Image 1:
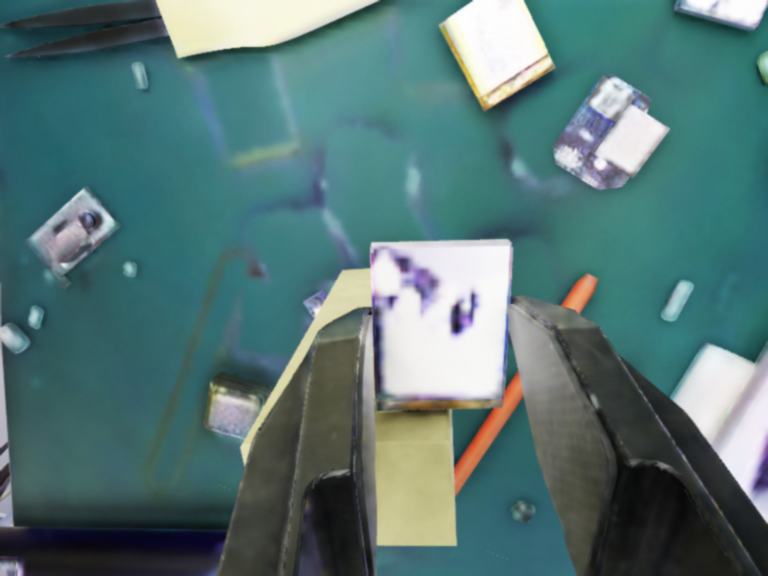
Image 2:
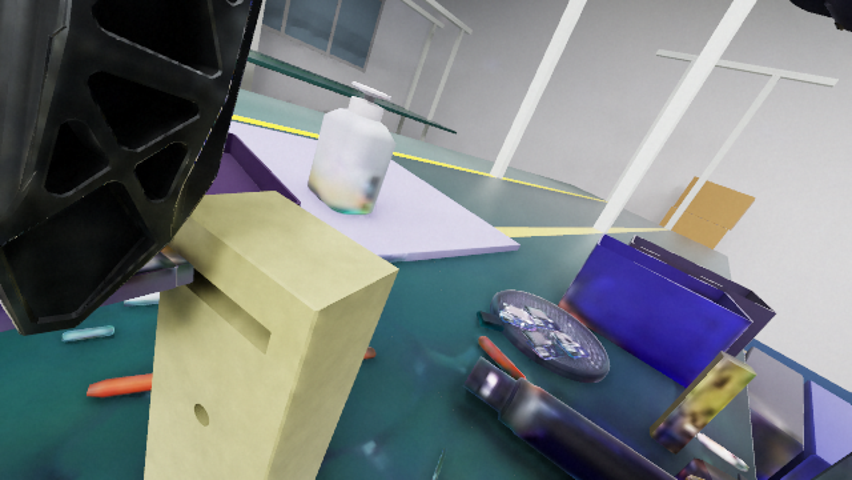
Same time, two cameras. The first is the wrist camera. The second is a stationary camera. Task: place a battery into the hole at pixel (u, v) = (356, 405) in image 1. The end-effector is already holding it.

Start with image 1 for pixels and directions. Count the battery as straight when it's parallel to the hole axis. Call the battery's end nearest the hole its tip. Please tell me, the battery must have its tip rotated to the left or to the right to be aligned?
To the right.

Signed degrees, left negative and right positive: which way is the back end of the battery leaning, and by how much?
+4°

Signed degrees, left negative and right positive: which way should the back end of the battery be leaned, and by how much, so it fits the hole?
-4°

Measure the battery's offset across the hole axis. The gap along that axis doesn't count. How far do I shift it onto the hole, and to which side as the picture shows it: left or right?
18.2 mm to the left

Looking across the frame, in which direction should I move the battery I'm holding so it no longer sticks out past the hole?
To the left.

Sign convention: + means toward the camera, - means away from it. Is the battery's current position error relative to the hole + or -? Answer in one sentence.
The error is +.

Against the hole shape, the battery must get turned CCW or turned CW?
CW

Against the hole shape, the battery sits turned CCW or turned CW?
CCW
